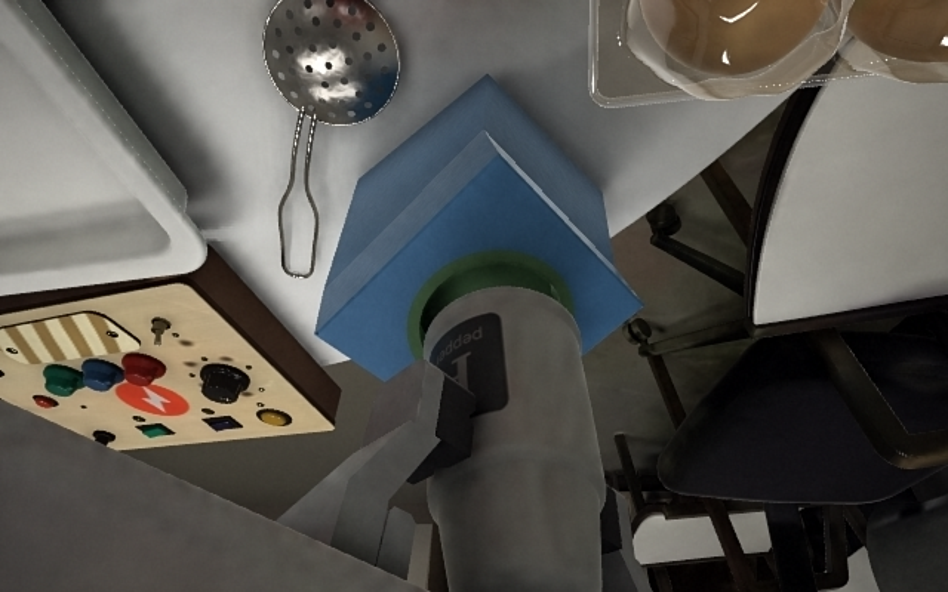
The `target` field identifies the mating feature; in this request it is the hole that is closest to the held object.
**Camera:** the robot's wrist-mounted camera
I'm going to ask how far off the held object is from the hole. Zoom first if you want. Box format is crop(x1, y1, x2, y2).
crop(230, 2, 820, 592)
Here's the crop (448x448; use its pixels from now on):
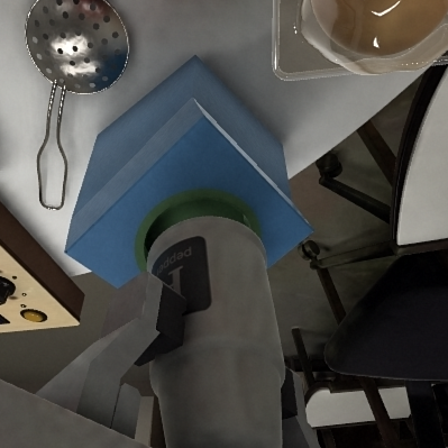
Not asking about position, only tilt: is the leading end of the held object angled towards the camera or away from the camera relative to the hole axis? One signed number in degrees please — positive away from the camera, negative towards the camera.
-4
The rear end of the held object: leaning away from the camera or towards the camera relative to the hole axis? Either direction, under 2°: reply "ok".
Away
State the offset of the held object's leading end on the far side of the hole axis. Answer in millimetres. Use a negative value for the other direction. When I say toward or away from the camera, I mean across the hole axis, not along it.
-2.9
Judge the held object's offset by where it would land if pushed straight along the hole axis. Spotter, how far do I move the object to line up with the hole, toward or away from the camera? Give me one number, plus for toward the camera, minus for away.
-2.9 mm
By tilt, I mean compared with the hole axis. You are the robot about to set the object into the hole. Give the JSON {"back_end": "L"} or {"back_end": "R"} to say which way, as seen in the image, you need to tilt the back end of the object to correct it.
{"back_end": "R"}
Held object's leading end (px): [206, 263]
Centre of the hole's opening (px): [199, 246]
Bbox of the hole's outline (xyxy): [143, 197, 252, 289]
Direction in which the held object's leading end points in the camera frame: [-0.02, -0.59, 0.81]
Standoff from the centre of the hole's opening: 16.8 mm
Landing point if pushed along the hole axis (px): [199, 240]
